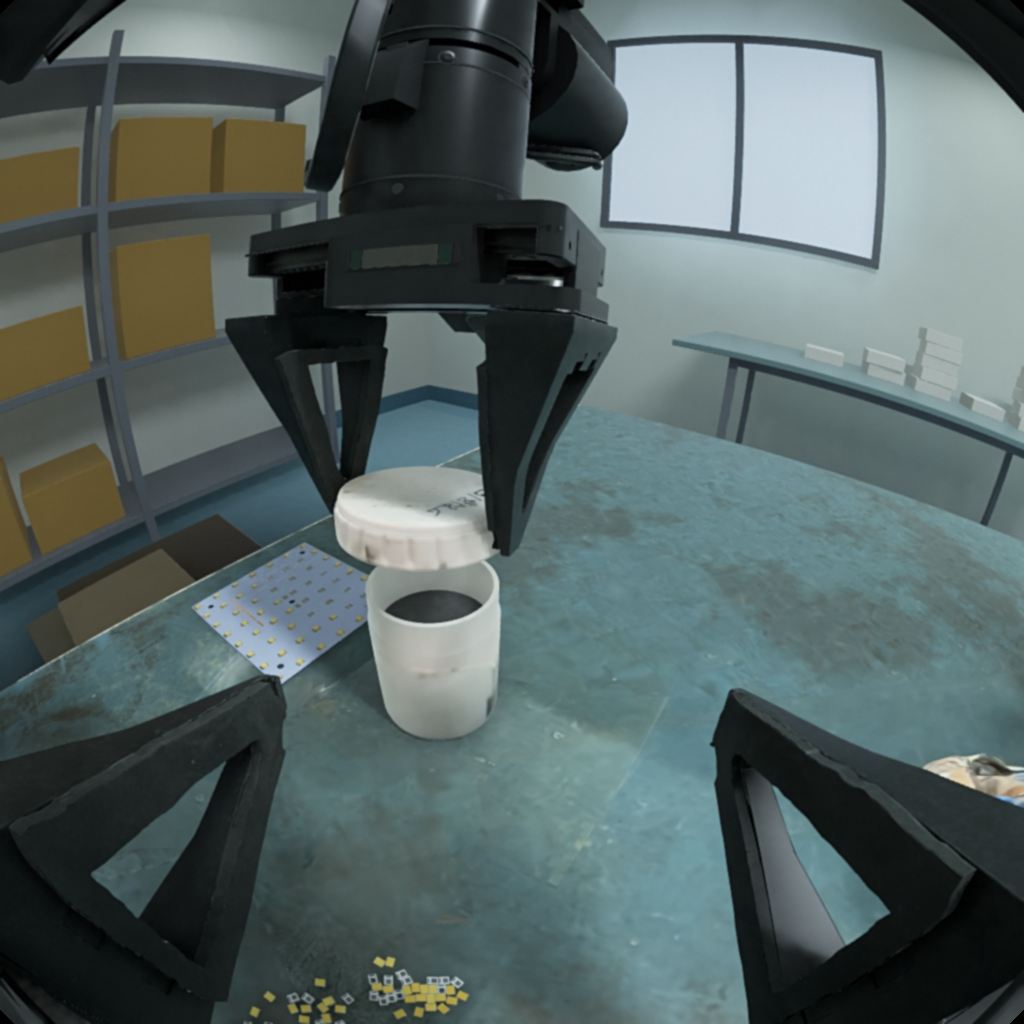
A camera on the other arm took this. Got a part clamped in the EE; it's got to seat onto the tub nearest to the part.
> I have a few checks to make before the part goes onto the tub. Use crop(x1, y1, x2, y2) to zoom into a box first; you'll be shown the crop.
crop(340, 440, 570, 670)
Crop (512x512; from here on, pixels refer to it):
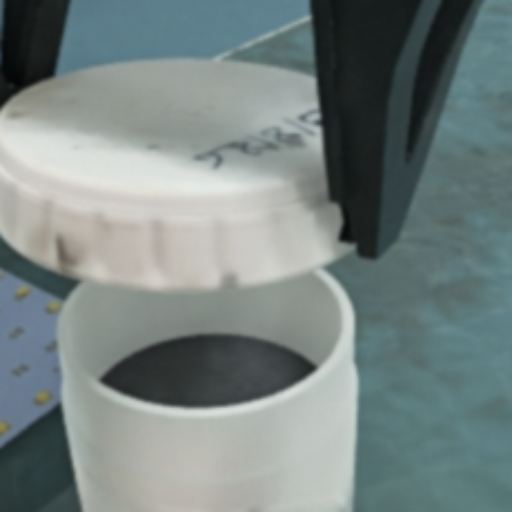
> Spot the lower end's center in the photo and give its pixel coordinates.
(185,202)
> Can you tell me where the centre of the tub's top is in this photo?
(204,318)
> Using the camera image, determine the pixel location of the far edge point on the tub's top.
(199,238)
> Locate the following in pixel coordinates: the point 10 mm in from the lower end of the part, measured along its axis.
(185,145)
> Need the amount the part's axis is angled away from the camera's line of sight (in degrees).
66
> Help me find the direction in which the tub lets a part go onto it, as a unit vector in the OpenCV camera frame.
[-0.04, 0.88, 0.47]
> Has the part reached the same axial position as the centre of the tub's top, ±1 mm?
no
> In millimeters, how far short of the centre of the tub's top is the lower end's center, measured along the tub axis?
26.2 mm
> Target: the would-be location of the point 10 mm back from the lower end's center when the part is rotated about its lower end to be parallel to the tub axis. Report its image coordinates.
(182,147)
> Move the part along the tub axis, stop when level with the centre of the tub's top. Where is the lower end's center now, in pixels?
(193,332)
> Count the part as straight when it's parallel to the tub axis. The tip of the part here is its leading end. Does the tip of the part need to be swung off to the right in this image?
Yes.
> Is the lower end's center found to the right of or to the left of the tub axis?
left
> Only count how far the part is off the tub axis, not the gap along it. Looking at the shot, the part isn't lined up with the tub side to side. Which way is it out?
Left
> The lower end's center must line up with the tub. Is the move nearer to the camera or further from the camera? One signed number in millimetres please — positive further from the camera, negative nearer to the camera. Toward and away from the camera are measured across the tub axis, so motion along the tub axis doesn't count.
+4.0
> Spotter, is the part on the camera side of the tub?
Yes
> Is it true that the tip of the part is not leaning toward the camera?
No
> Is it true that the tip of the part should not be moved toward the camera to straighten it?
Yes
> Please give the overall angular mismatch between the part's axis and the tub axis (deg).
6
